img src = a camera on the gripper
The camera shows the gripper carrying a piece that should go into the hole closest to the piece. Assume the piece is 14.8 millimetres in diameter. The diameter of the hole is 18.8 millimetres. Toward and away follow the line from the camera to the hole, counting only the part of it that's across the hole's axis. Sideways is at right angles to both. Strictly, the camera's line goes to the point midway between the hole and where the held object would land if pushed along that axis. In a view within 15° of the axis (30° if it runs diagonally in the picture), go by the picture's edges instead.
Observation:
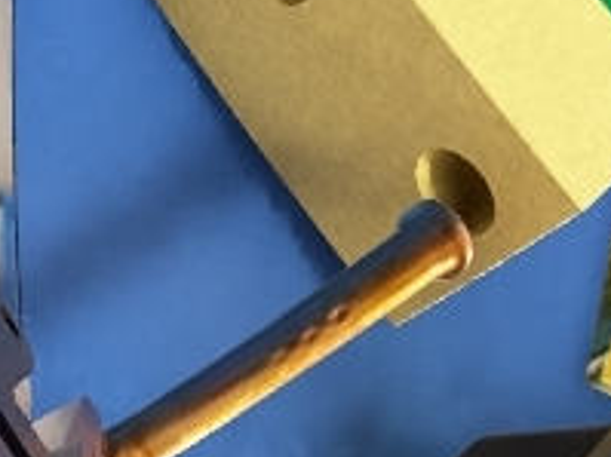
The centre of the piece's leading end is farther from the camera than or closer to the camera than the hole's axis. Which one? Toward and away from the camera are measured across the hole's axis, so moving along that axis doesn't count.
closer
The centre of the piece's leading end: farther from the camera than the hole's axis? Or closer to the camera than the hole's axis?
closer
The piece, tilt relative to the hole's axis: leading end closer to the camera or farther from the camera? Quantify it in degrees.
closer, 11 degrees
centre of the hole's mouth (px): (454, 192)
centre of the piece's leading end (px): (451, 228)
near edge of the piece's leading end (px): (466, 217)
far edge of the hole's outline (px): (431, 211)
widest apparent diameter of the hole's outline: 100 px
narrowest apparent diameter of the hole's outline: 62 px
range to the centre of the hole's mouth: 20.6 cm
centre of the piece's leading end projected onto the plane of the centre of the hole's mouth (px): (477, 208)
